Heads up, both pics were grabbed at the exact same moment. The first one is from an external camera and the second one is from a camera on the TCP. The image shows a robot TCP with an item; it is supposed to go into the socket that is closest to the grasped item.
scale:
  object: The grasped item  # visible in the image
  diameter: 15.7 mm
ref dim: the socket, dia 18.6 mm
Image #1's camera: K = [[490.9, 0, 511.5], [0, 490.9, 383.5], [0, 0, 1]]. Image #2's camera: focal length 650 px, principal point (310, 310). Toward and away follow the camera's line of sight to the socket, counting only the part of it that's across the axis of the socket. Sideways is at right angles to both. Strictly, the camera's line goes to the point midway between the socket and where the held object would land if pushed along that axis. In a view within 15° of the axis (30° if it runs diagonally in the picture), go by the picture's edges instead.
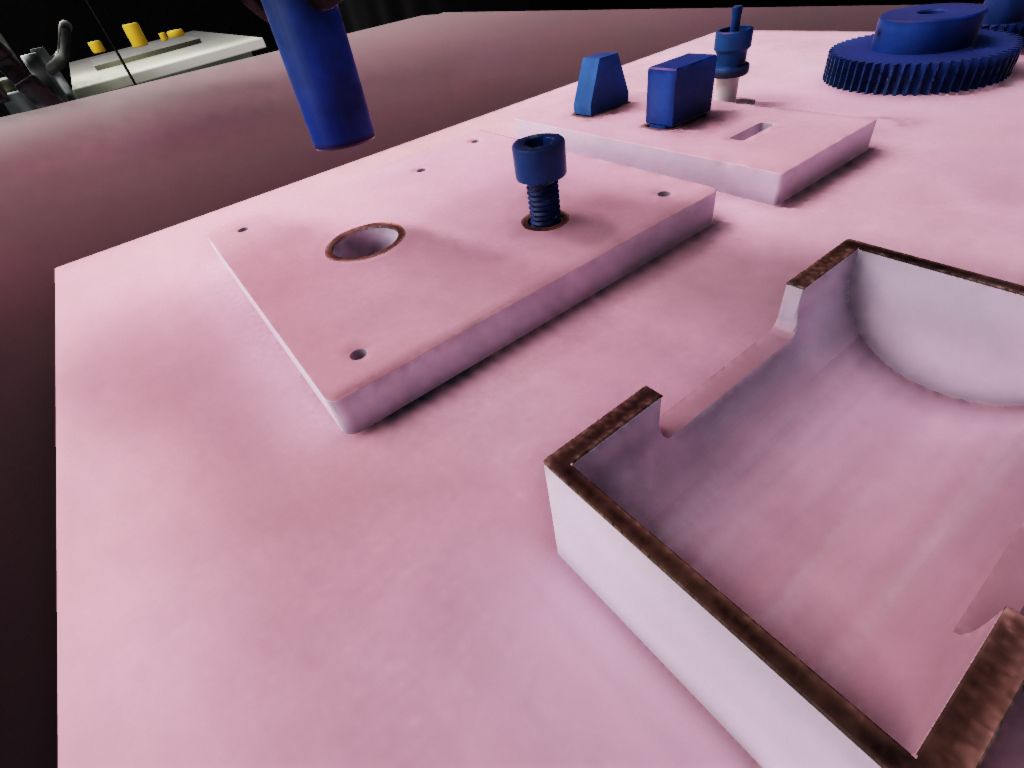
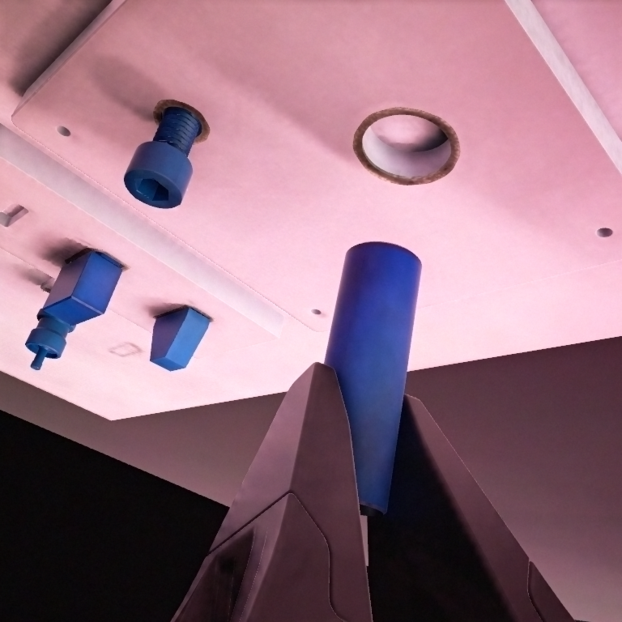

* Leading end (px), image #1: (346, 143)
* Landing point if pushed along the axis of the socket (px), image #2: (400, 175)
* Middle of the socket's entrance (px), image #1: (365, 241)
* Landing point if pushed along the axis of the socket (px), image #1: (375, 227)
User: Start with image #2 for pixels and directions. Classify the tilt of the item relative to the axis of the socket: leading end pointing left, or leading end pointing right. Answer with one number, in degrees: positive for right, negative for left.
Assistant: -1
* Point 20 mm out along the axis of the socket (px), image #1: (337, 166)
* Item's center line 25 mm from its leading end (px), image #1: (306, 23)
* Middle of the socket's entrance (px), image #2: (405, 148)
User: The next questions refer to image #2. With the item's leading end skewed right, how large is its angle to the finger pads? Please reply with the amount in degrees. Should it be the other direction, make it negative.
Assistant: 0
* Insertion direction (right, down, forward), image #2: [0.21, -0.86, 0.47]
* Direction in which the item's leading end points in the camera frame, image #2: [0.19, -0.89, 0.40]
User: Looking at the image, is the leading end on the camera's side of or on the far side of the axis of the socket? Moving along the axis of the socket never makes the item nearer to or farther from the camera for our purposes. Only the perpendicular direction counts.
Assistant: Far side
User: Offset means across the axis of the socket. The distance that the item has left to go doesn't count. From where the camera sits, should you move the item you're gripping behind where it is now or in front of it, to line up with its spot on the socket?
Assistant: In front
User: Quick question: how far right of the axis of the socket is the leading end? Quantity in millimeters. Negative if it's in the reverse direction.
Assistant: 0
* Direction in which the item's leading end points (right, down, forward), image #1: [0.15, 0.78, 0.61]
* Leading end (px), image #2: (383, 260)
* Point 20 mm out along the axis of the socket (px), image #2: (390, 225)
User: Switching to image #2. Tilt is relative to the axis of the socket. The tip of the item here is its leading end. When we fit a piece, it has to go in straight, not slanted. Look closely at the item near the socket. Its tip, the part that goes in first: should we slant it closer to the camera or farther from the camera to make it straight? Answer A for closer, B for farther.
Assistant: B
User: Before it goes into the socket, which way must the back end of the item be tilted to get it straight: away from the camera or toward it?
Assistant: The back end must be tilted 4° toward the camera.
